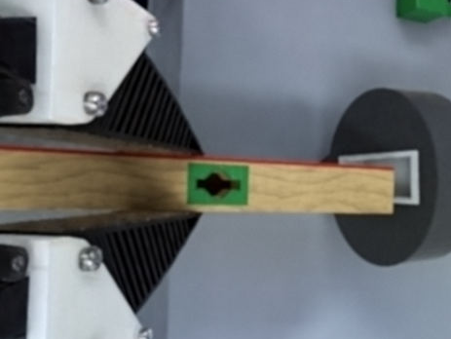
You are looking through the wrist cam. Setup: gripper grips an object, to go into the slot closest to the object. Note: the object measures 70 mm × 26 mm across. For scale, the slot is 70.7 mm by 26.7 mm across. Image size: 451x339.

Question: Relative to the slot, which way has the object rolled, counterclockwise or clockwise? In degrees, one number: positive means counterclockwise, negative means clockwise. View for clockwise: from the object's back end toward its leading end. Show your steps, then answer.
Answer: Across its leading end, its midline runs from (361, 209) to (362, 168)
Matched to the slot, that would run from (361, 209) to (362, 168)
So it's rolled about 0°
Answer: 0
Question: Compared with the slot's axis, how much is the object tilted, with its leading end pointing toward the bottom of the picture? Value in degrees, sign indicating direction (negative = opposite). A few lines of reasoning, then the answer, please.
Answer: Leading end at (362, 189)
50 mm back along its center line: (288, 186)
If it were straight, that would be at (291, 192)
The difference has a component of 6.0 px toward the top of the picture
At about 1.72 px/mm, that's 6.0 / 1.72 = 3.5 mm
Its back end leans asin(3.5 / 50) = 4° that way, so its leading end points toward the bottom of the picture
Answer: 4
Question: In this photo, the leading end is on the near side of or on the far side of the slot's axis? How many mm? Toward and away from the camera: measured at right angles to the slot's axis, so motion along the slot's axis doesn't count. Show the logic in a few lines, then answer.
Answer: Leading end at (362, 189), slot at (374, 177)
Gap along the axis ≈ 15.6 mm
Pushed straight in, it lands at (381, 188)
Its miss has a component of 6.9 px to the near side
Scale that way ≈ 0.96 px/mm
Offset = 6.9 / 0.96 = 7.2 mm
Answer: near side, 7.2 mm
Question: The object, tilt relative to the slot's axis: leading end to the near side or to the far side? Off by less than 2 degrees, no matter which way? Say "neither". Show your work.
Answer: Leading end at (362, 189)
50 mm back along its center line: (288, 186)
If it were straight, that would be at (291, 192)
The difference has a component of 4.1 px to the far side
At about 0.81 px/mm, that's 4.1 / 0.81 = 5.1 mm
Its back end leans asin(5.1 / 50) = 6° that way, so its leading end points to the near side
Answer: near side
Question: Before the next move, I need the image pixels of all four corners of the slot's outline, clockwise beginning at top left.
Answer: (343, 159), (410, 154), (411, 199), (344, 196)
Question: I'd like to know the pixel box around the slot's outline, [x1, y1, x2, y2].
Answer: [343, 154, 411, 199]
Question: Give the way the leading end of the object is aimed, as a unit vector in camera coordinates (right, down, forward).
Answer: [0.91, 0.03, 0.42]
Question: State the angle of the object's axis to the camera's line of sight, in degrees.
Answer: 60 degrees
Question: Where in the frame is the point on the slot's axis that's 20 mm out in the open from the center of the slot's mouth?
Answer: (349, 178)
